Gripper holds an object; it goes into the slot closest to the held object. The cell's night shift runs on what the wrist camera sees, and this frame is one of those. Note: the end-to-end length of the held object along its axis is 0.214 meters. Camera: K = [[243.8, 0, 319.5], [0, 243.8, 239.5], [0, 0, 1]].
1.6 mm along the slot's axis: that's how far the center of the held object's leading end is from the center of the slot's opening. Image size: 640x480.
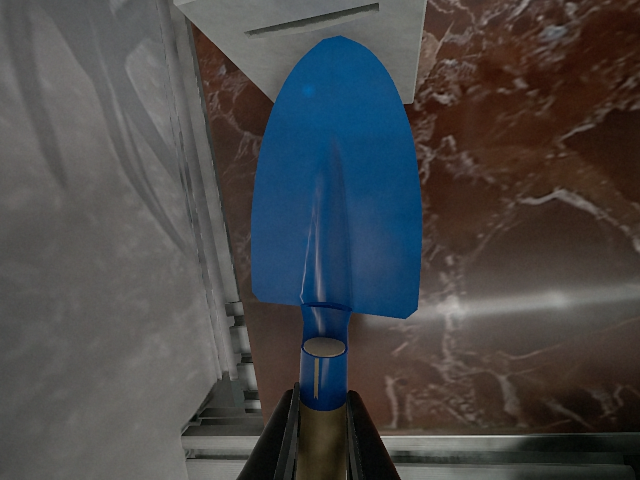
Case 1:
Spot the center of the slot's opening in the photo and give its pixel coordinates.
(308, 25)
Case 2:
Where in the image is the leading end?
(331, 38)
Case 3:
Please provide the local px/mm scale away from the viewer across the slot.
2.4
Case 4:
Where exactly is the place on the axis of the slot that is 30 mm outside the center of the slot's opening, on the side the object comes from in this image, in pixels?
(304, 119)
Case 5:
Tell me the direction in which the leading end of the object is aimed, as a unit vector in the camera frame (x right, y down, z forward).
[0.02, -1.00, -0.05]
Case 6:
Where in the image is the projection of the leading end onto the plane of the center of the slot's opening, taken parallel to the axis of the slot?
(332, 33)
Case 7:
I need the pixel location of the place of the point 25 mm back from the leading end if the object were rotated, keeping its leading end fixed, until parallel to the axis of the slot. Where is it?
(328, 113)
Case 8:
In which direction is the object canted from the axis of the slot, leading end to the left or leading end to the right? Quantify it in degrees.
Left, 1.3 degrees
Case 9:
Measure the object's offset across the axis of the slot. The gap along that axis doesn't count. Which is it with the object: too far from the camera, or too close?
Too far from the camera, 3 mm.
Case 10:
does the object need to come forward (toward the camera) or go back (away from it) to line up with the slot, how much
forward, 3 mm
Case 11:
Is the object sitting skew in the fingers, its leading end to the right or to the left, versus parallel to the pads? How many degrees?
Right, 0.5 degrees
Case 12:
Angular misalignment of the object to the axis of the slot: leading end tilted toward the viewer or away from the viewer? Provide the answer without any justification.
Away
